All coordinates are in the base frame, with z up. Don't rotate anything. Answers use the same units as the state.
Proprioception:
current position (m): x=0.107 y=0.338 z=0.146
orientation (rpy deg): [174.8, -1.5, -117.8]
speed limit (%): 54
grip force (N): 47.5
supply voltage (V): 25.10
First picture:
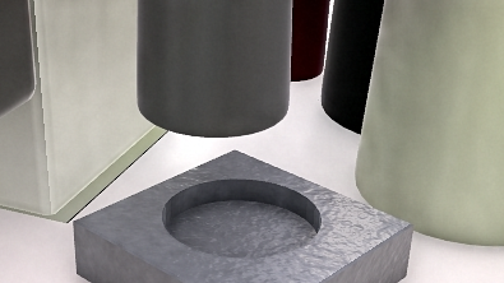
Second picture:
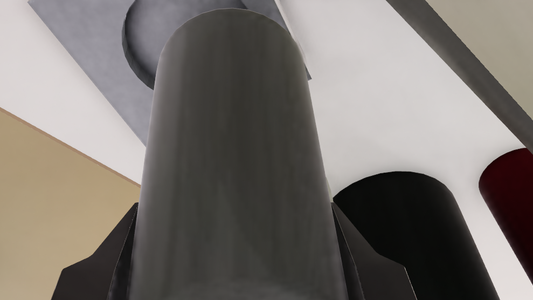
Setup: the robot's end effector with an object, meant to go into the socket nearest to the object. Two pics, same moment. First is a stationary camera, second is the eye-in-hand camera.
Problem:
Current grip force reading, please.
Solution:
47.5 N

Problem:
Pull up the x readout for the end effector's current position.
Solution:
0.107 m

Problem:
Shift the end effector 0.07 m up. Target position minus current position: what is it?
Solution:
x=0.000 y=0.000 z=0.070

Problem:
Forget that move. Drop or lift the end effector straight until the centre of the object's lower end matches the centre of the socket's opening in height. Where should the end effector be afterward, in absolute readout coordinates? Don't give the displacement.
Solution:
x=0.107 y=0.338 z=0.104
